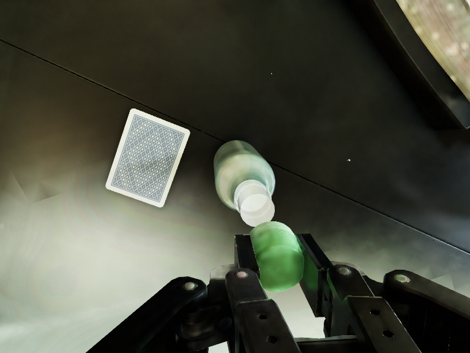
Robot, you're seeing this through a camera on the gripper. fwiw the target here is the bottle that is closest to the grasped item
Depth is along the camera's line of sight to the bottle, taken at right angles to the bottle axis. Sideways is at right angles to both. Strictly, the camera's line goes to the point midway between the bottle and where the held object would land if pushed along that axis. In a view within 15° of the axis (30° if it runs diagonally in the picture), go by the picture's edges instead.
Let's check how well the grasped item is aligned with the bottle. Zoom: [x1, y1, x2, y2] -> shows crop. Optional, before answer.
[190, 140, 330, 280]
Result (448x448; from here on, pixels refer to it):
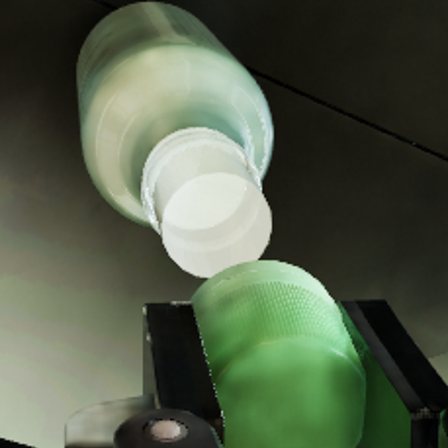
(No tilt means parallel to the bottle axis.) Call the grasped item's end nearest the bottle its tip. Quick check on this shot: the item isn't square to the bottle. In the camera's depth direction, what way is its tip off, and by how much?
Toward the camera, 7°
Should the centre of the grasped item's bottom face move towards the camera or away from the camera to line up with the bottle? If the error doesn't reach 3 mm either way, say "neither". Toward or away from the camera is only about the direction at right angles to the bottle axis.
Towards
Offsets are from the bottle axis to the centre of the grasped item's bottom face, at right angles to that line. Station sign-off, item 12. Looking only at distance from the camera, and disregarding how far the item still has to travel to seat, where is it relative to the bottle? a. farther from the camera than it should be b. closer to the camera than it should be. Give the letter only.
a
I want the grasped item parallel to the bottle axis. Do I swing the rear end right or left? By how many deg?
Right, 3°
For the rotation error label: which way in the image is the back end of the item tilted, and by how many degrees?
Left, 3°
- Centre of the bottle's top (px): (216, 226)
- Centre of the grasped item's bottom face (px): (257, 329)
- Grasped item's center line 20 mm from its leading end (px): (281, 404)
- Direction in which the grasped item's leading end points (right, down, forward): [-0.07, -0.34, 0.94]
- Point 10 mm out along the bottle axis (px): (224, 244)
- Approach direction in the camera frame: [-0.07, -0.22, 0.97]
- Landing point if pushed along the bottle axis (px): (226, 257)
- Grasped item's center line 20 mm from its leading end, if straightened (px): (282, 388)
